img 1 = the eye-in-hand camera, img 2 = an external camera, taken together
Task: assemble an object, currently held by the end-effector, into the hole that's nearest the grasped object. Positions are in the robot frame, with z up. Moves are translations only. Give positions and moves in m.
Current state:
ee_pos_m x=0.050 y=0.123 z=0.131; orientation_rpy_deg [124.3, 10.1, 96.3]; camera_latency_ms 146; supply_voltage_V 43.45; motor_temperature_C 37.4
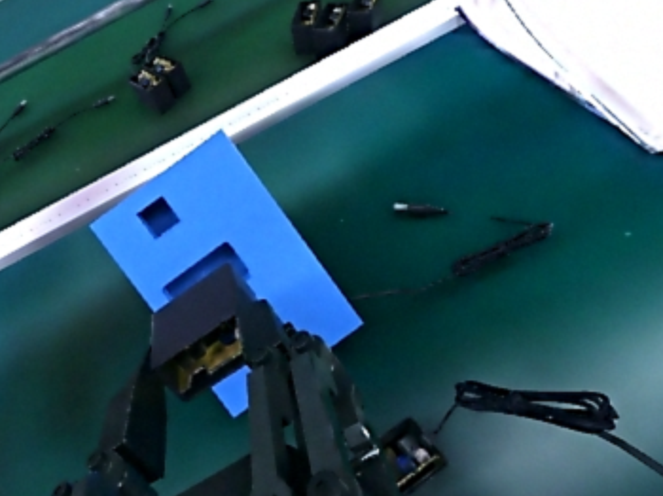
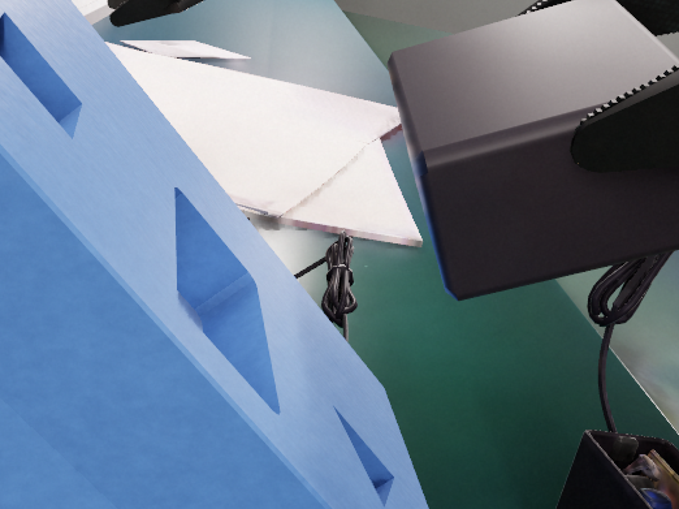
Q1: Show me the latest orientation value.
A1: [124.3, 10.1, 96.3]
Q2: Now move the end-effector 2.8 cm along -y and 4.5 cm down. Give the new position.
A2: x=0.050 y=0.095 z=0.086
